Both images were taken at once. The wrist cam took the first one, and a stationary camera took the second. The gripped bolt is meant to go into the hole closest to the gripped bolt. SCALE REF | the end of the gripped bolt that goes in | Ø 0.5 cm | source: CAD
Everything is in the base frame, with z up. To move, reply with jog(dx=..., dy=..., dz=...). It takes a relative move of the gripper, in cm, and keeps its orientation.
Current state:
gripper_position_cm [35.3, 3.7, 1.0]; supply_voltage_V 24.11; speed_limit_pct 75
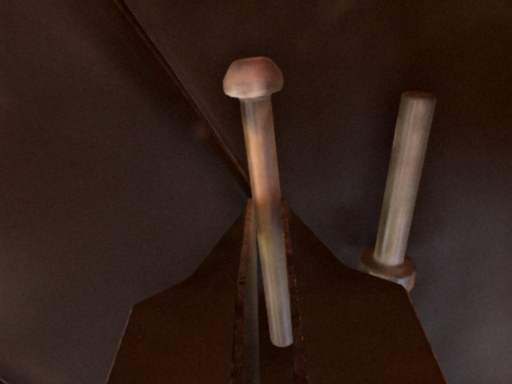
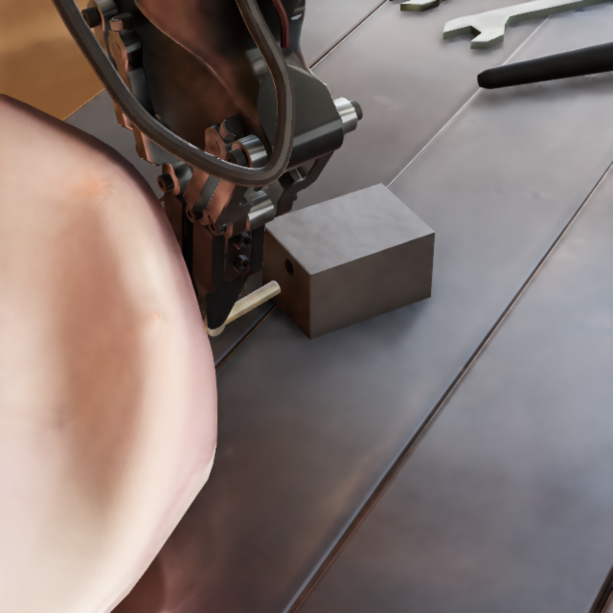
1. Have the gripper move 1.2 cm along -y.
jog(dx=0.0, dy=-1.2, dz=0.0)
